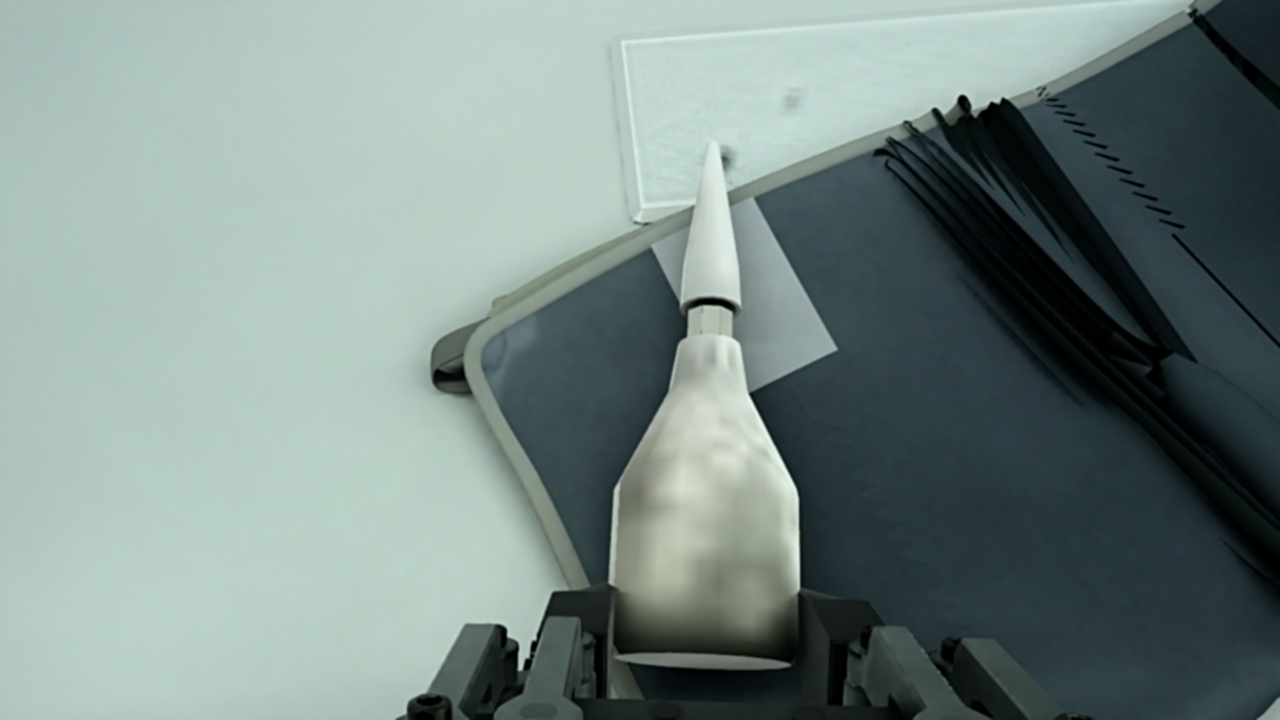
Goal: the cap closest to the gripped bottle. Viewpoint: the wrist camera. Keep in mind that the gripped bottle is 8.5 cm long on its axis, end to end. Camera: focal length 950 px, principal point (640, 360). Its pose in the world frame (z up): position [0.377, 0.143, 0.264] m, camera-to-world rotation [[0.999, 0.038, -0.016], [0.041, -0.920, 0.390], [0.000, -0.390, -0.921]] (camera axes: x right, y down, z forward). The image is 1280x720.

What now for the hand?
It's lined up and straight, so slide it straight in.

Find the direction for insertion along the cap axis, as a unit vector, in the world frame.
[0.00, 1.00, 0.00]

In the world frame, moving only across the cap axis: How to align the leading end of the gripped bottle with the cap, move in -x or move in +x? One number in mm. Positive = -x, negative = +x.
0

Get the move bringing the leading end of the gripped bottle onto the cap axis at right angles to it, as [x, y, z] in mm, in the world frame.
[0.1, 0.0, -0.1]
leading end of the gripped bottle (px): (709, 314)
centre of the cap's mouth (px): (710, 309)
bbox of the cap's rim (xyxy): [684, 298, 736, 321]
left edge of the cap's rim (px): (684, 309)
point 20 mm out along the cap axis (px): (709, 382)
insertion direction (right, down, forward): [0.04, -0.92, 0.39]
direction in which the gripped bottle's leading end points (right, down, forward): [0.05, -0.93, 0.38]
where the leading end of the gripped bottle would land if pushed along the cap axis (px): (710, 309)
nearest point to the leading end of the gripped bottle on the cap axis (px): (710, 314)
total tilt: 1°
